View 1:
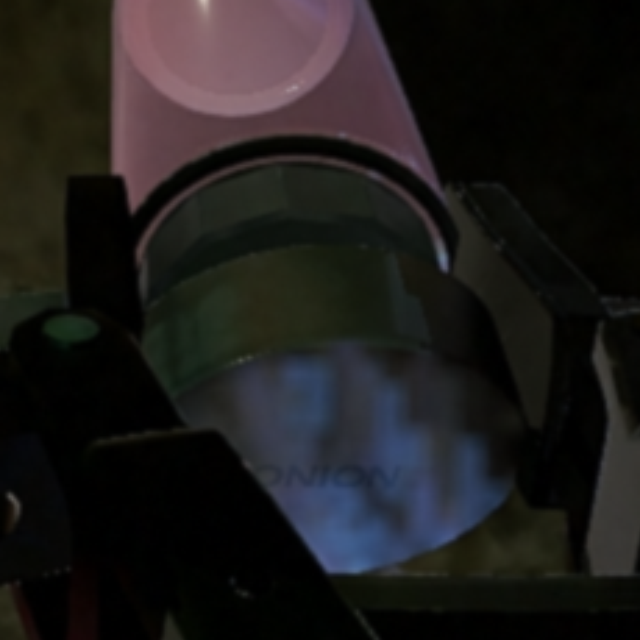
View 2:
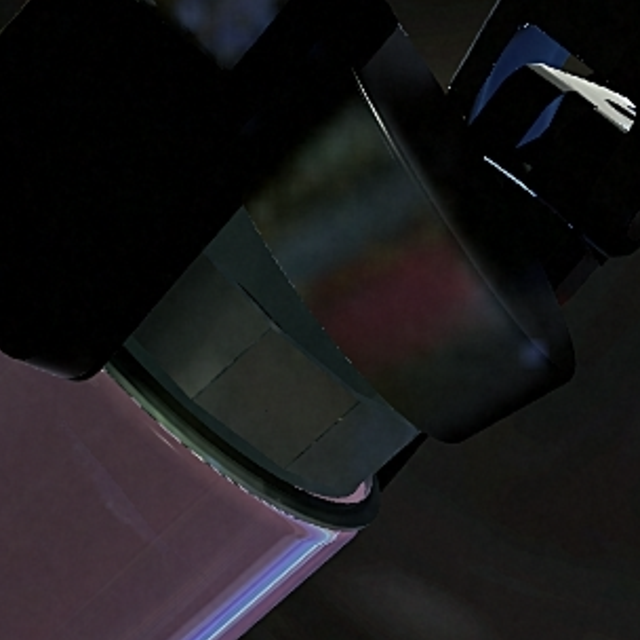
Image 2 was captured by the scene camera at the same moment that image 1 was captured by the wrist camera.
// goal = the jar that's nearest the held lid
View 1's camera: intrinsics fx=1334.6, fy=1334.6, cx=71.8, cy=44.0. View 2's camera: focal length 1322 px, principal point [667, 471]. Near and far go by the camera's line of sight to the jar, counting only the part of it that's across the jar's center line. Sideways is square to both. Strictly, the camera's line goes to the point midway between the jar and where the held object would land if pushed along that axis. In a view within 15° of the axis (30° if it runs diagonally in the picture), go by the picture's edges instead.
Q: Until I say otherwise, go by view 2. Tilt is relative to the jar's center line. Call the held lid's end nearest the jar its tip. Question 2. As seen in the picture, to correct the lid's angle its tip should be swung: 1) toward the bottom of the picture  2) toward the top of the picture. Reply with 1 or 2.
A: 1

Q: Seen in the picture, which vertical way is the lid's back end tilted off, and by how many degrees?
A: Down, 11°
